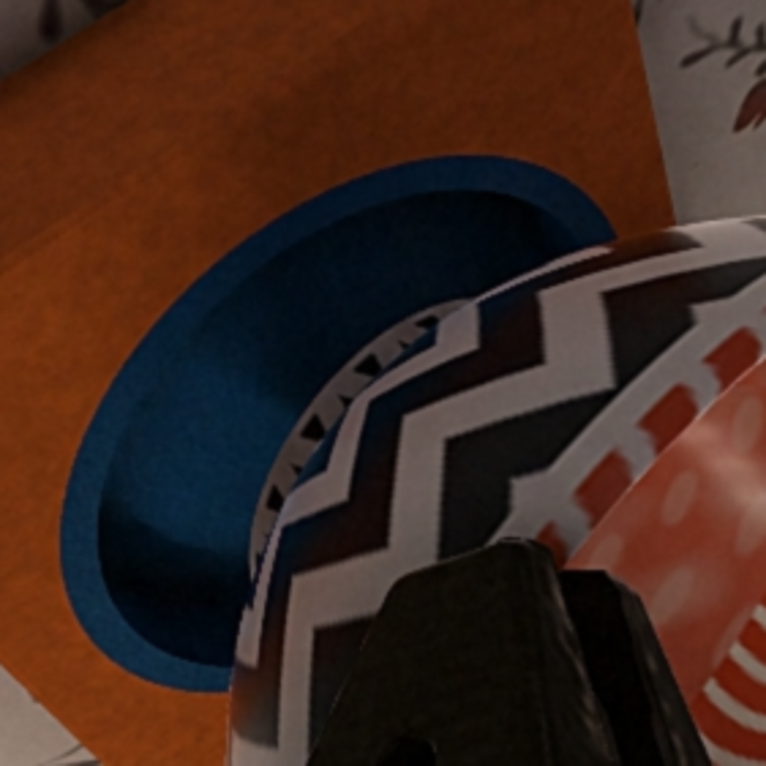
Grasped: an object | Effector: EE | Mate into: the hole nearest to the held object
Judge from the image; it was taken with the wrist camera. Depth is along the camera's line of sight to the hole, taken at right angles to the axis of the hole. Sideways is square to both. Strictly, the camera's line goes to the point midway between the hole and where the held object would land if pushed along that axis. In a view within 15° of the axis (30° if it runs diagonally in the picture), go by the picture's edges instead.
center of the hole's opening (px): [371, 445]
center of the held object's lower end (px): [403, 469]
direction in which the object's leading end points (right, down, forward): [-0.69, -0.49, 0.53]
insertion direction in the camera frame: [-0.56, -0.57, 0.61]
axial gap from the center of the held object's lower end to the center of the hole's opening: 6.7 mm
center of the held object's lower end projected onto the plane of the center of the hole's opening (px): [375, 437]
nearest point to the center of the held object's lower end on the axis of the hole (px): [399, 477]
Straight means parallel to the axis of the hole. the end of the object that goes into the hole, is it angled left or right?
left
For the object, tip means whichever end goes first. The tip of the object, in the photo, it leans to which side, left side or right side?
left
